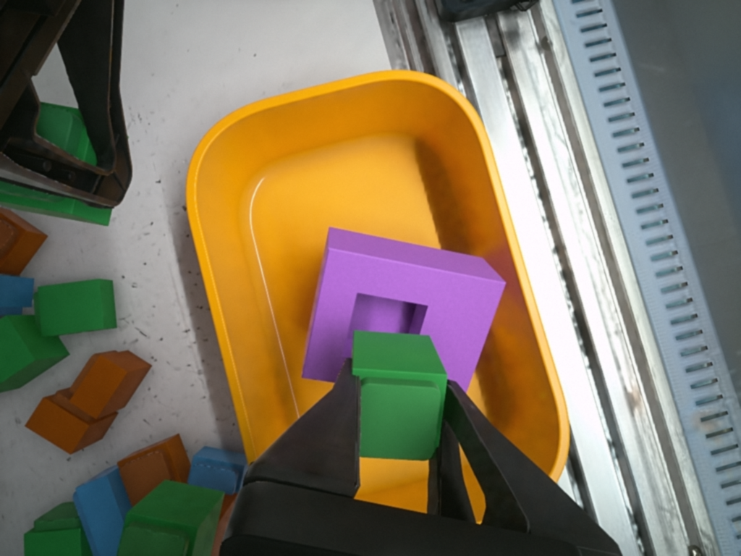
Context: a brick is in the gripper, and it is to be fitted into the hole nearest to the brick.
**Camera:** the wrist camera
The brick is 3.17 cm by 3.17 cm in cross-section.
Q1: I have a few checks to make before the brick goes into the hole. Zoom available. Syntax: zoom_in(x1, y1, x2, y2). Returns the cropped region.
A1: zoom_in(200, 240, 490, 530)
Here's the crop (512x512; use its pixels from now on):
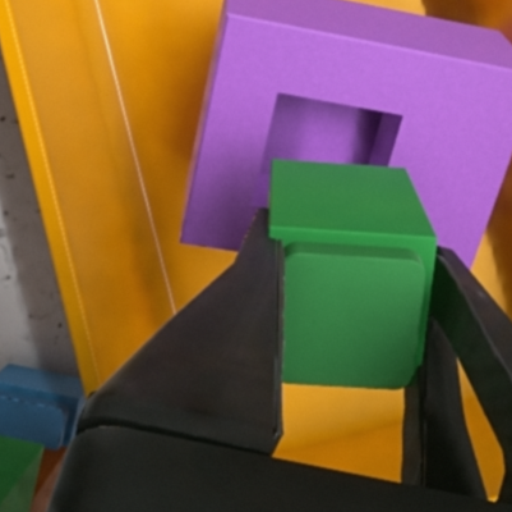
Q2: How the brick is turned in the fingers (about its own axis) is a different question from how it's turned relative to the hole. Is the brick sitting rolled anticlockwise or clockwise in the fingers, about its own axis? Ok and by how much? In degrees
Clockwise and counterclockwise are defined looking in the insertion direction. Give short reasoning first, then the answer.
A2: Across its leading end, its midline runs from (266, 222) to (399, 230)
Square in the fingers, that would run from (268, 211) to (397, 240)
So it's rolled about 9° anticlockwise
So: 9° anticlockwise
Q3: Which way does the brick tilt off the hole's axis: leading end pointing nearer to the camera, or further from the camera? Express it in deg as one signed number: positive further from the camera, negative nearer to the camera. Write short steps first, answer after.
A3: If it were straight, the brick would be seen about 33° from end-on
It's seen about 24° from end-on
Its rear end leans 33 - 24 = 9° nearer to the camera, so its leading end points further from the camera
So: 9
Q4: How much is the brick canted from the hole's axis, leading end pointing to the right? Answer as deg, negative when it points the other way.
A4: 1
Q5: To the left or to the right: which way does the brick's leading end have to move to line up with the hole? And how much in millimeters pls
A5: 1.6 mm right
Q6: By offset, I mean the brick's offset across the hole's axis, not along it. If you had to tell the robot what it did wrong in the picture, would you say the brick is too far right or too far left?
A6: I'd say it's too far left.
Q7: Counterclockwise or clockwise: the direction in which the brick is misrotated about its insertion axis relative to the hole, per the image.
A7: counterclockwise
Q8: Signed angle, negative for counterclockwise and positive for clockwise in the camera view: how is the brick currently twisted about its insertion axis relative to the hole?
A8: -8°
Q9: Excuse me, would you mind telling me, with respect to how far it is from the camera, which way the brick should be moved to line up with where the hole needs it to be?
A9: Nearer the camera
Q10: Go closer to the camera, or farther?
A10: Closer.
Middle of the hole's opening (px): (325, 161)
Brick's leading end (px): (333, 226)
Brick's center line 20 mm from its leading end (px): (339, 265)
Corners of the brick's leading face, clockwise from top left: (271, 158), (406, 167), (392, 291), (261, 283)
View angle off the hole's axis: 29°
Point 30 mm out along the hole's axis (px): (339, 222)
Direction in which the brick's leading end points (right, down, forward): [-0.03, -0.22, 0.98]
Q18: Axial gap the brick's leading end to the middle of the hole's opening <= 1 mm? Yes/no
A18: No
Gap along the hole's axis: 26.8 mm
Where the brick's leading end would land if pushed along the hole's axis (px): (321, 171)
